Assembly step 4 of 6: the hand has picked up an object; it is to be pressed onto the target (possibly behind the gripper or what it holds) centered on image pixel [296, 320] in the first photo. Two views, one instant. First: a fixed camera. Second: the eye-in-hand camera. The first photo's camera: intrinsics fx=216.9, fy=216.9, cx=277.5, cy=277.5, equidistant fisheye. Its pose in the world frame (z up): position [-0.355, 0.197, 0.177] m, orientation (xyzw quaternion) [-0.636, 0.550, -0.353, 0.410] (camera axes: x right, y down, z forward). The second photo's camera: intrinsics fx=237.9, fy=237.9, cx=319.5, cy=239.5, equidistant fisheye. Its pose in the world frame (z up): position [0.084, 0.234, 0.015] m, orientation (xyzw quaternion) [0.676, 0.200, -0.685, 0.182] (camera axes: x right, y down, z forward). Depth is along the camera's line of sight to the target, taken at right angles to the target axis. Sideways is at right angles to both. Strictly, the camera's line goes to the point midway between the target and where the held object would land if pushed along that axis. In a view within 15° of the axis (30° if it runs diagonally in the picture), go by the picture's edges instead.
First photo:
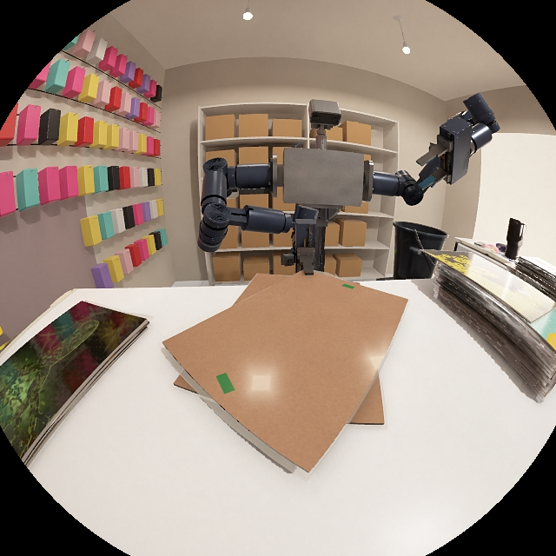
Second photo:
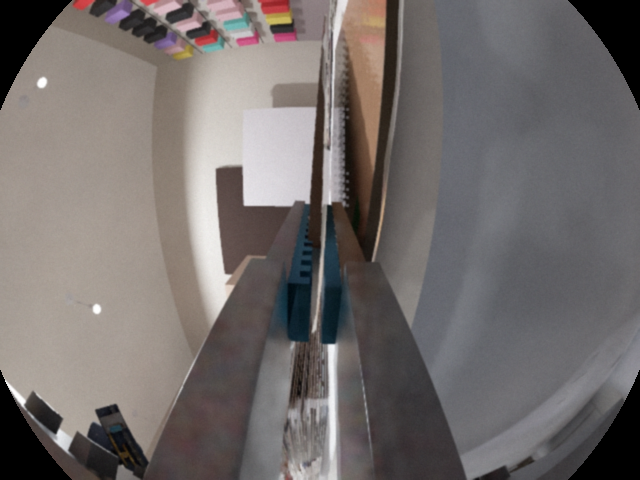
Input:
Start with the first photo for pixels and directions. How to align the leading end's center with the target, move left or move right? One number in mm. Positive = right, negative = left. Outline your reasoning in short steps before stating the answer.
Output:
Leading end at (308, 322), target at (296, 320)
Gap along the axis ≈ 11.7 mm
Pushed straight on, it lands at (308, 330)
Its miss has a component of 12.2 px right
Scale that way ≈ 0.76 px/mm
Offset = 12.2 / 0.76 = 16.1 mm
=> -16.1
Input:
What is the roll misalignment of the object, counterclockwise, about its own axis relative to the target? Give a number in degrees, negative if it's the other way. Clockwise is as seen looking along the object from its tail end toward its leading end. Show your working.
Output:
Across its leading end, its midline runs from (251, 297) to (387, 354)
Matched to the target, that would run from (231, 313) to (389, 329)
So it's rolled about 27° clockwise
=> -27
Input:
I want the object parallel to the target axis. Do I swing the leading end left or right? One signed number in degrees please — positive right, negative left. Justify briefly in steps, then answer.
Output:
Leading end at (308, 322)
10 mm back along its center line: (309, 316)
If it were straight, that would be at (309, 316)
The difference has a component of 0.1 px left
At about 0.81 px/mm, that's 0.1 / 0.81 = 0.1 mm
Its tail end leans asin(0.1 / 10) = 1° that way, so its leading end points right
=> -1
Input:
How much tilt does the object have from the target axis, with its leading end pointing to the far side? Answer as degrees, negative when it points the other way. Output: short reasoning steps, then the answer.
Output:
Leading end at (308, 322)
10 mm back along its center line: (309, 316)
If it were straight, that would be at (309, 316)
The difference has a component of 0.0 px to the far side
At about 0.46 px/mm, that's 0.0 / 0.46 = 0.0 mm
Its tail end leans asin(0.0 / 10) = 0° that way
=> 0
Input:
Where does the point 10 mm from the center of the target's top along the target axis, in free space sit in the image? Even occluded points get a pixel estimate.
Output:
(297, 314)
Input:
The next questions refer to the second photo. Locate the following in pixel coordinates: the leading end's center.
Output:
(323, 156)
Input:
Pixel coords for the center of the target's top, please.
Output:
(337, 142)
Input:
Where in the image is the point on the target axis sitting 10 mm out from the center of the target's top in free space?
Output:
(325, 142)
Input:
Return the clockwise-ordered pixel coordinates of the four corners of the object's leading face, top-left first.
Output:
(328, 12), (325, 308), (316, 342), (322, 139)
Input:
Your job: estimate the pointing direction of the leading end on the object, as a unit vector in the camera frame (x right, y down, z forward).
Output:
[1.00, 0.04, 0.01]
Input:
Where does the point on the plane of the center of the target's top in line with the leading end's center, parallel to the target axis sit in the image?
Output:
(335, 156)
